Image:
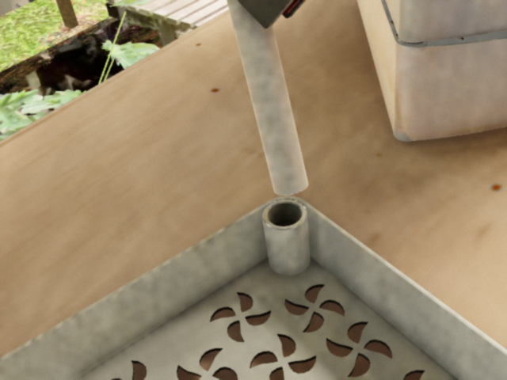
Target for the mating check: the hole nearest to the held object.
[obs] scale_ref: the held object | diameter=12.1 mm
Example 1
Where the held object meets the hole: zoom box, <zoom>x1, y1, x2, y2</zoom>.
<zoom>240, 100, 410, 270</zoom>
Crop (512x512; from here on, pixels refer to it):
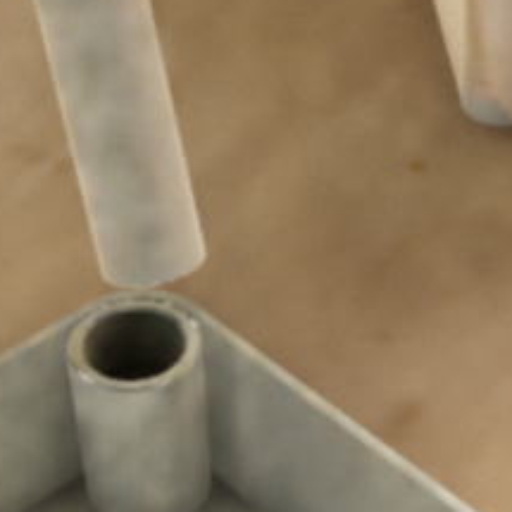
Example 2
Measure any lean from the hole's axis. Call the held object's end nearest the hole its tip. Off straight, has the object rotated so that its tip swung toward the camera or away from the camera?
Toward the camera
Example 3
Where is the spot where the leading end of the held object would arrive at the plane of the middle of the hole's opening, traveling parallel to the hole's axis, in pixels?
[160, 333]
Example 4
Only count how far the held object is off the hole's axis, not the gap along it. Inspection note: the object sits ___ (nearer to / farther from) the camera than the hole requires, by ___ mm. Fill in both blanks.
Farther from, 1.3 mm
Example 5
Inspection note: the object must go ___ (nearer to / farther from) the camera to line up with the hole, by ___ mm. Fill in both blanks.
Nearer to, 1.3 mm
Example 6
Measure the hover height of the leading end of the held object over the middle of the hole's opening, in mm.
10.4
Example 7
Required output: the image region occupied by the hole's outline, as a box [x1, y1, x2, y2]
[82, 308, 185, 379]
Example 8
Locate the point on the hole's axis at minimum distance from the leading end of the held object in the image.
[126, 277]
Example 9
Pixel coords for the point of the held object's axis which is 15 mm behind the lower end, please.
[126, 146]
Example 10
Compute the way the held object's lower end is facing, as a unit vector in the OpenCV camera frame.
[0.24, 0.91, 0.34]
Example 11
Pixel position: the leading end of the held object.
[154, 267]
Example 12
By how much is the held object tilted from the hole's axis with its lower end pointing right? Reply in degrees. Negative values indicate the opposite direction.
7
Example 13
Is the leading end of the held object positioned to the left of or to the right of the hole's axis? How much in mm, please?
3.4 mm right
